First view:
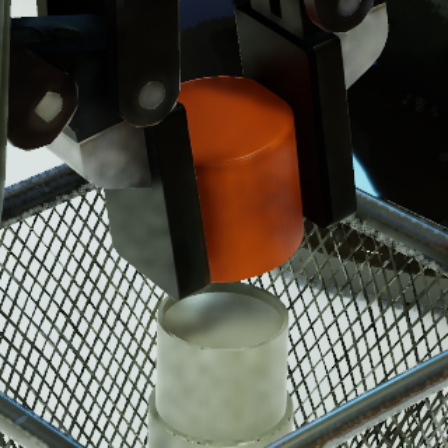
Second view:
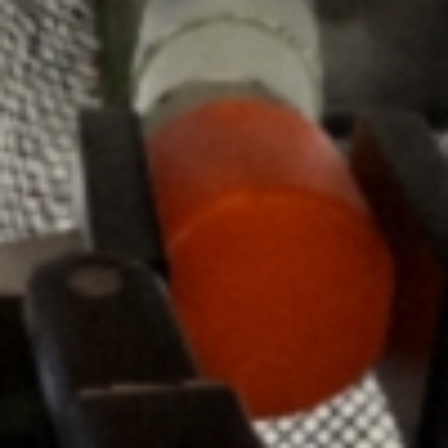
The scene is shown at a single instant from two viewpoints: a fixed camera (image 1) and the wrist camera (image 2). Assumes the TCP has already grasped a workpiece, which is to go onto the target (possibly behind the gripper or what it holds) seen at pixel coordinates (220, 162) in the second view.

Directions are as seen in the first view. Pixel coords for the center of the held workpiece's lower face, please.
(226, 234)

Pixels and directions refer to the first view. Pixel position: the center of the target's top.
(223, 315)

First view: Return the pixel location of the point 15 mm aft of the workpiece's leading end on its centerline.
(219, 166)

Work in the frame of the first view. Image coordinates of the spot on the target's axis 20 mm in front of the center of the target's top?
(225, 219)

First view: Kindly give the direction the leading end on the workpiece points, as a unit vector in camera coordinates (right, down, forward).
[0.11, 0.82, 0.56]

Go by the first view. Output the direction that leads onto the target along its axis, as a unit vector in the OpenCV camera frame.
[0.00, 0.89, 0.46]

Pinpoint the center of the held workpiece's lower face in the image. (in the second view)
(232, 210)

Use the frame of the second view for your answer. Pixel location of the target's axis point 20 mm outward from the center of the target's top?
(216, 233)

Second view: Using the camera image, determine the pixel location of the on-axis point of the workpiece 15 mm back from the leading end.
(252, 267)

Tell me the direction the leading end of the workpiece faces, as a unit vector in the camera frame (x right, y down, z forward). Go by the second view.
[0.01, -0.46, 0.89]

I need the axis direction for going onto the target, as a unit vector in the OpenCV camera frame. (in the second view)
[0.16, -0.49, 0.86]

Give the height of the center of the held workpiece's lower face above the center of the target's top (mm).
18.6

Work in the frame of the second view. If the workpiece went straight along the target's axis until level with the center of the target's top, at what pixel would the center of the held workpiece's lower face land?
(234, 145)

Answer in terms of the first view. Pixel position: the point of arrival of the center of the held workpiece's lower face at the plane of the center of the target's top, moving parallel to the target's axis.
(224, 323)

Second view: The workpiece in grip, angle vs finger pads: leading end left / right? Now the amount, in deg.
0°

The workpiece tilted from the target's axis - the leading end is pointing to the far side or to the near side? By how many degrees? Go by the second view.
2° to the far side

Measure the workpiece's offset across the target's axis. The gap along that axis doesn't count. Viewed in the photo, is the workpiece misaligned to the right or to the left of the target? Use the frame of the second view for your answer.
Right

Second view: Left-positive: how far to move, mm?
1.6 mm

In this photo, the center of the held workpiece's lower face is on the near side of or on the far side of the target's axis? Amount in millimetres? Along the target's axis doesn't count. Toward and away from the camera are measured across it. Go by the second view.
2.4 mm to the near side

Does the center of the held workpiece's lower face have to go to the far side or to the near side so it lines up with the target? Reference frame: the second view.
Far side

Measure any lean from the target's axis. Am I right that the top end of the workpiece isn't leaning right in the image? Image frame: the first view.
Yes

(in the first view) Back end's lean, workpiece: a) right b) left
b
